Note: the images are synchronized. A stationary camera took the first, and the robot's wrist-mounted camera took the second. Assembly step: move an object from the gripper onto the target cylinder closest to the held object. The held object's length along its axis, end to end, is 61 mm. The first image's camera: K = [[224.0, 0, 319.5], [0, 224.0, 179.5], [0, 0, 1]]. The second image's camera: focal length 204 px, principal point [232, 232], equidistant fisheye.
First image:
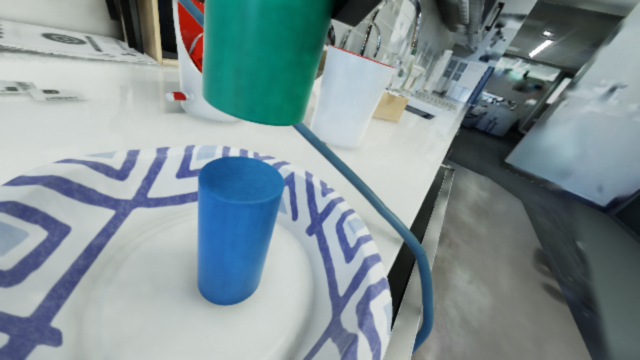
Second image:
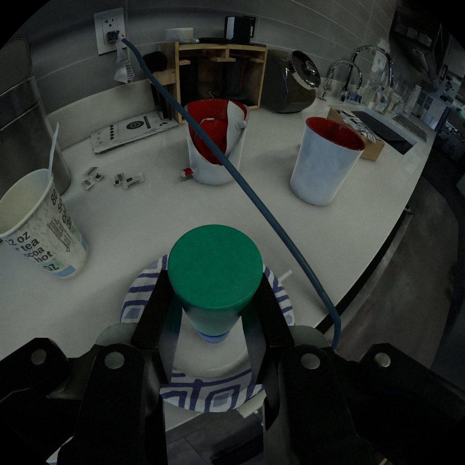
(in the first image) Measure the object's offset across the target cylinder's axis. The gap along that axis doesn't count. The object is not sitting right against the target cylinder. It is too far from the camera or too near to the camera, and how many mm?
Too near to the camera, by 2.5 mm.
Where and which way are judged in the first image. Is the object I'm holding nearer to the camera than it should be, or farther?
It's nearer than it should be.
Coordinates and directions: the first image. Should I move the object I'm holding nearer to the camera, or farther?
I should move it farther.
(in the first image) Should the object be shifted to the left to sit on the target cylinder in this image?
Yes
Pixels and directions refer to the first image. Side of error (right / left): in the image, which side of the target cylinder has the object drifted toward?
Right
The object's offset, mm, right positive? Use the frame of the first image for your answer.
0.6 mm
